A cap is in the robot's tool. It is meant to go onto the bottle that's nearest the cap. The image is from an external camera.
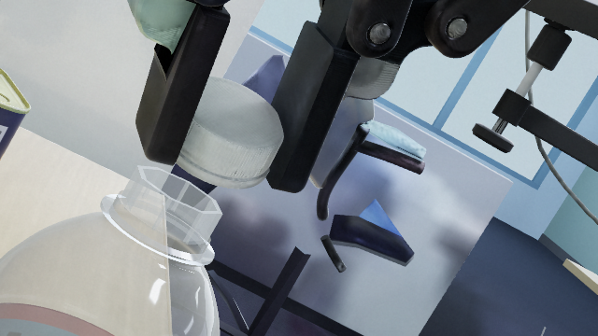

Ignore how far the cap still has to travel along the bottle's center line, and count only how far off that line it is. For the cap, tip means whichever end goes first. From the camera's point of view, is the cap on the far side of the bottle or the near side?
The far side
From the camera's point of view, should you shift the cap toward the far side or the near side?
The near side
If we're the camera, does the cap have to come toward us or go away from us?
toward us
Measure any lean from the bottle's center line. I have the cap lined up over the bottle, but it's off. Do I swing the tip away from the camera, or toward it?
Toward the camera.
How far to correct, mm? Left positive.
2.3 mm
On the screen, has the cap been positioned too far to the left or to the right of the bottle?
It has been positioned too far to the right.
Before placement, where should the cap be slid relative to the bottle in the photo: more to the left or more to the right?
It should be slid more to the left.
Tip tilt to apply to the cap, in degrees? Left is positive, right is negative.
+2°
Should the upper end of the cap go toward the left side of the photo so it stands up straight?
No
